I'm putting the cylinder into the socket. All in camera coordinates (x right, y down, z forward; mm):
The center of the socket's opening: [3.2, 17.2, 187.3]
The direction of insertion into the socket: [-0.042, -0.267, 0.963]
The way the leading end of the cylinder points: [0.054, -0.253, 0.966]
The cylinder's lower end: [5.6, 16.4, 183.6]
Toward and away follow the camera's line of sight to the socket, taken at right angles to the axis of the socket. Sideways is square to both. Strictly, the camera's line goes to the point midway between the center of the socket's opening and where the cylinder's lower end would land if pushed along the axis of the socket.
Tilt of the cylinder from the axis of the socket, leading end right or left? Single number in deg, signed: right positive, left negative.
5.3
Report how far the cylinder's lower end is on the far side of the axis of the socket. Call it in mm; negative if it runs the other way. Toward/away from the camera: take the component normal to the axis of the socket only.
-1
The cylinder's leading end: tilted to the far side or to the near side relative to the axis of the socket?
Far side
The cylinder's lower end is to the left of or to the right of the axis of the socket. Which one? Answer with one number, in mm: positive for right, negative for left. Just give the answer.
2
